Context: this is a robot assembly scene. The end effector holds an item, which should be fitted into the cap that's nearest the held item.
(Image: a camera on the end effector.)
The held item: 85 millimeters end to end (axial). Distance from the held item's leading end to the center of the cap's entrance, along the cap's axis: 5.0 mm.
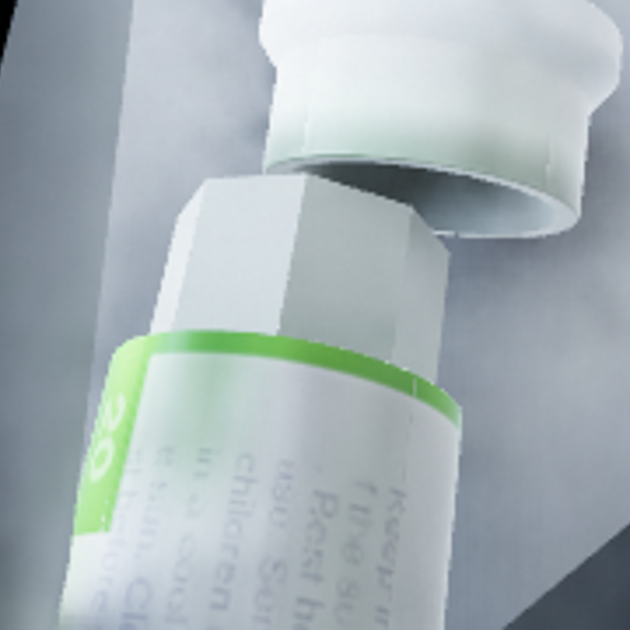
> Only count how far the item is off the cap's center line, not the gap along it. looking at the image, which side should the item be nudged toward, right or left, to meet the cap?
right
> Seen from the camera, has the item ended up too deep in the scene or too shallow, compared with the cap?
Too shallow
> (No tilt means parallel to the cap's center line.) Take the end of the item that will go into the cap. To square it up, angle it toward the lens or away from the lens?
Toward the lens
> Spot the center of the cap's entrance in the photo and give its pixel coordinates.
[418, 201]
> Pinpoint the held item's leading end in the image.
[312, 233]
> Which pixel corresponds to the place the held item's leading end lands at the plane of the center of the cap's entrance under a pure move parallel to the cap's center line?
[321, 178]
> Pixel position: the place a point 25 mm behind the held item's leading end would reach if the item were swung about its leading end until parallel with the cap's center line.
[263, 542]
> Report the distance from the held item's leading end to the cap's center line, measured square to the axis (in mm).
9.4 mm
